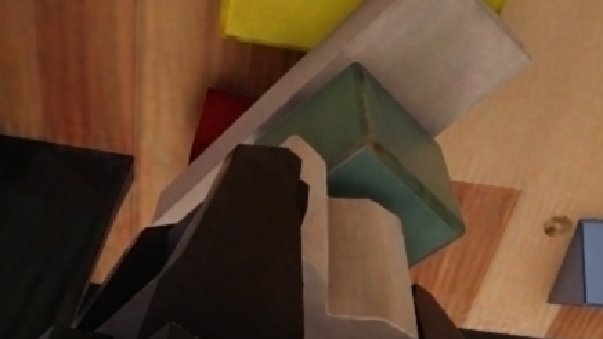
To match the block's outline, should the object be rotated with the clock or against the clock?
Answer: with
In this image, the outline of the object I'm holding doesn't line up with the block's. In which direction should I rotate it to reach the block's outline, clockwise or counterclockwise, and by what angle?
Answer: Clockwise, 2°.
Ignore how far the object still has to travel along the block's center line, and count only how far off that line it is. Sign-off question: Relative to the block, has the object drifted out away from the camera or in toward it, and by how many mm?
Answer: In toward the camera, 9 mm
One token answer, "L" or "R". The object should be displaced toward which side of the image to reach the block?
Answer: R
